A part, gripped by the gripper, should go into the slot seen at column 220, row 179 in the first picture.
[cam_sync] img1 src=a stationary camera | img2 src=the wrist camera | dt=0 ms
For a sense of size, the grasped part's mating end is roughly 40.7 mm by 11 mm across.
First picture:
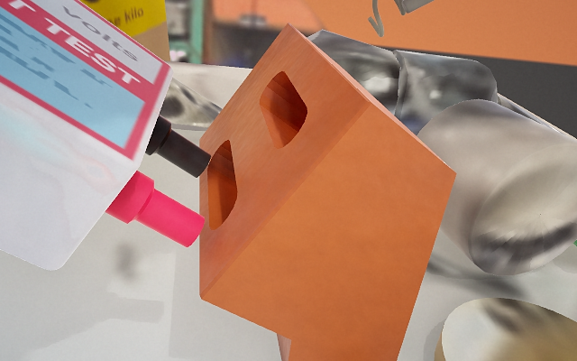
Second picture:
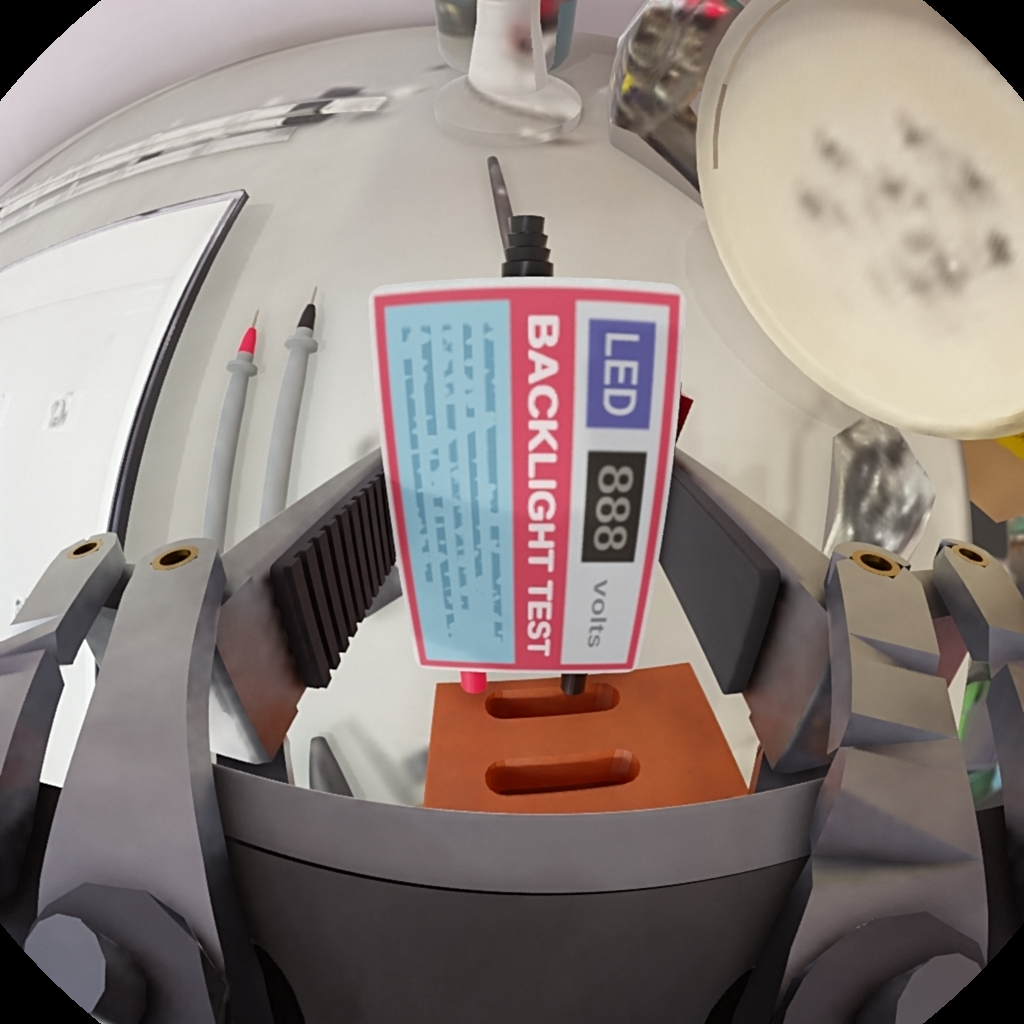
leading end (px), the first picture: [199, 195]
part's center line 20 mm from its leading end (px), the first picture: [128, 153]
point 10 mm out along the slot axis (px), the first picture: [189, 161]
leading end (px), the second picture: [523, 685]
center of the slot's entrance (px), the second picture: [553, 701]
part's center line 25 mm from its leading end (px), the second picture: [523, 623]
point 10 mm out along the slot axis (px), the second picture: [553, 679]
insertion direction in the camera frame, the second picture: [0.04, 0.90, 0.43]
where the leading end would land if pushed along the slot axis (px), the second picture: [523, 695]
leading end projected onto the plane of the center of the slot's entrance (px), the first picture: [215, 204]

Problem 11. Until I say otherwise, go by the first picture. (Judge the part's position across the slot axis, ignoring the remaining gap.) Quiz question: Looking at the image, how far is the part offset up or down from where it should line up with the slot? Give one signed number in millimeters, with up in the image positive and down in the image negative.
-6.4 mm

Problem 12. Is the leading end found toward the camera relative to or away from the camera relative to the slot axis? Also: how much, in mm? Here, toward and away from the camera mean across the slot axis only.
6.7 mm toward

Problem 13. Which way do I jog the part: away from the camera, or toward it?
away

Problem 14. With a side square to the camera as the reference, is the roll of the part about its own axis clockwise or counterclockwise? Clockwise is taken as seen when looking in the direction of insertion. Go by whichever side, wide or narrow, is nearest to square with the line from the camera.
clockwise

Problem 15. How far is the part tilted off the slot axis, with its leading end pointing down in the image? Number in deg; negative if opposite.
1.2

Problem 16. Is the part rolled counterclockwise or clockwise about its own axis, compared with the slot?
clockwise

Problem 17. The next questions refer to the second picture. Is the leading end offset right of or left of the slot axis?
left

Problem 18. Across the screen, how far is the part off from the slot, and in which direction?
9.0 mm to the left
